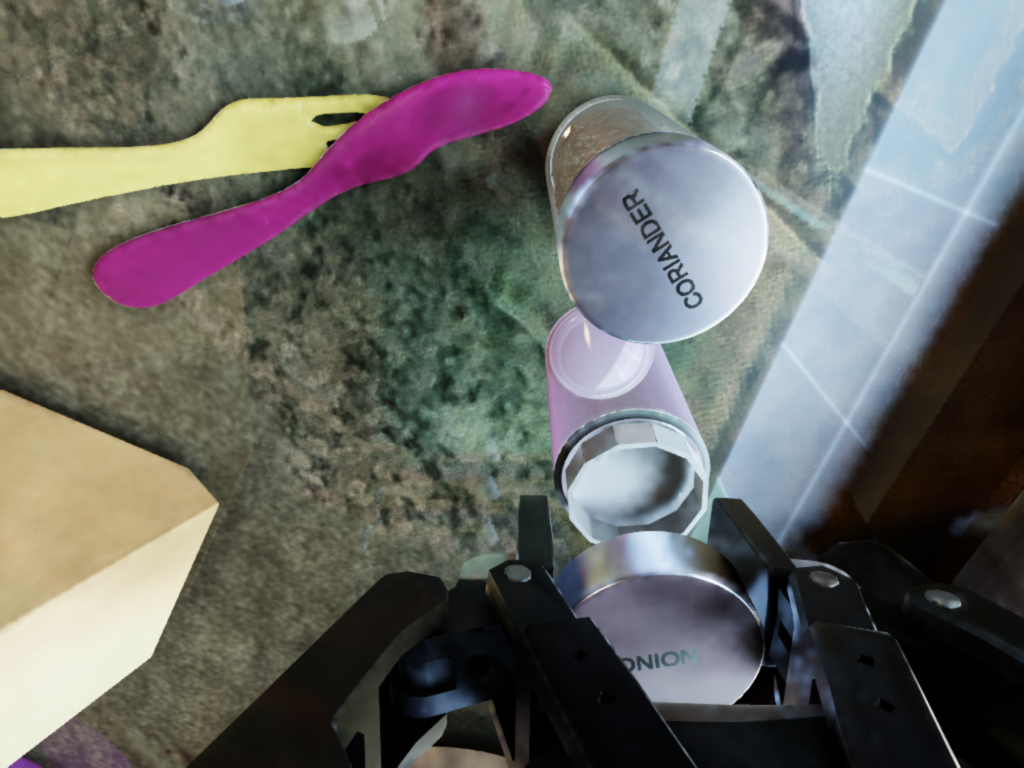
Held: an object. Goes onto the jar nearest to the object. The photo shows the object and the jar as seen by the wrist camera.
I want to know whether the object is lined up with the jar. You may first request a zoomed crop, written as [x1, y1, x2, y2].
[410, 350, 810, 750]
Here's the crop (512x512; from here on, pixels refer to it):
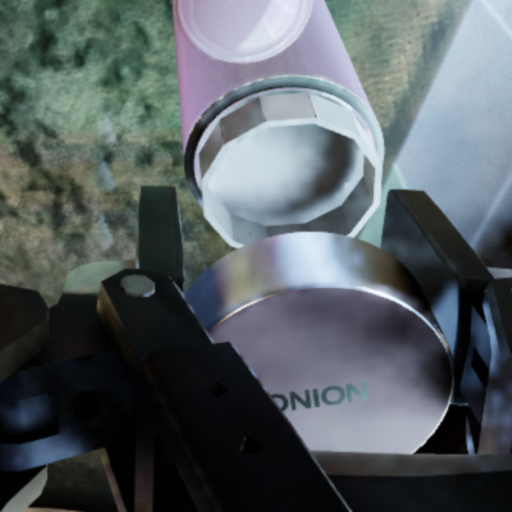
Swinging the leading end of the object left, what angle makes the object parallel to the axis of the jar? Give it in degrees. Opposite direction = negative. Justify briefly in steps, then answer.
Leading end at x=299, y=336
10 mm back along its center line: x=311, y=383
If it were straight, that would be at x=310, y=387
The difference has a component of 2.3 px right
At about 6.4 px/mm, that's 2.3 / 6.4 = 0.4 mm
Its rear end leans asin(0.4 / 10) = 2° that way, so its leading end points left
So: -2
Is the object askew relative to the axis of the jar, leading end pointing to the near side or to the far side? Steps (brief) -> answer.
Leading end at x=299, y=336
10 mm back along its center line: x=311, y=383
If it were straight, that would be at x=310, y=387
The difference has a component of 3.8 px to the near side
At about 4.21 px/mm, that's 3.8 / 4.21 = 0.9 mm
Its rear end leans asin(0.9 / 10) = 5° that way, so its leading end points to the far side
So: far side
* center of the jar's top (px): x=291, y=192
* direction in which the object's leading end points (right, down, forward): [0.00, -0.41, 0.91]
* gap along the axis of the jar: 36.2 mm
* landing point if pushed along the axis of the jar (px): x=269, y=196
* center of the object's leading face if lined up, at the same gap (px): x=325, y=332
